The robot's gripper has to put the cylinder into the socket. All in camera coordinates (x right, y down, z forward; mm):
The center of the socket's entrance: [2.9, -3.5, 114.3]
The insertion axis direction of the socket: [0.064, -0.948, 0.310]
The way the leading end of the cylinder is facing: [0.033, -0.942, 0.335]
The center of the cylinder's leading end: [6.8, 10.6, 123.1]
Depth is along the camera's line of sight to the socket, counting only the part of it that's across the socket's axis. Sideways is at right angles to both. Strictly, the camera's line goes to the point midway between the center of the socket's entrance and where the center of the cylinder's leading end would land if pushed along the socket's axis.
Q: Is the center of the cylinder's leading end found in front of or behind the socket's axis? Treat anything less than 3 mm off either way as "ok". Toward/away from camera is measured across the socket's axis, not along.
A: Behind

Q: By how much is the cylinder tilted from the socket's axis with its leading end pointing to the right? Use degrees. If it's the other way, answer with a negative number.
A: -2

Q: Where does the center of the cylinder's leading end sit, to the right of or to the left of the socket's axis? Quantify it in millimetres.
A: Right, 4 mm

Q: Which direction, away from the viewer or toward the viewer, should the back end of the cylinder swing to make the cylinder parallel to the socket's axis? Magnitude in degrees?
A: Away, 1 degree
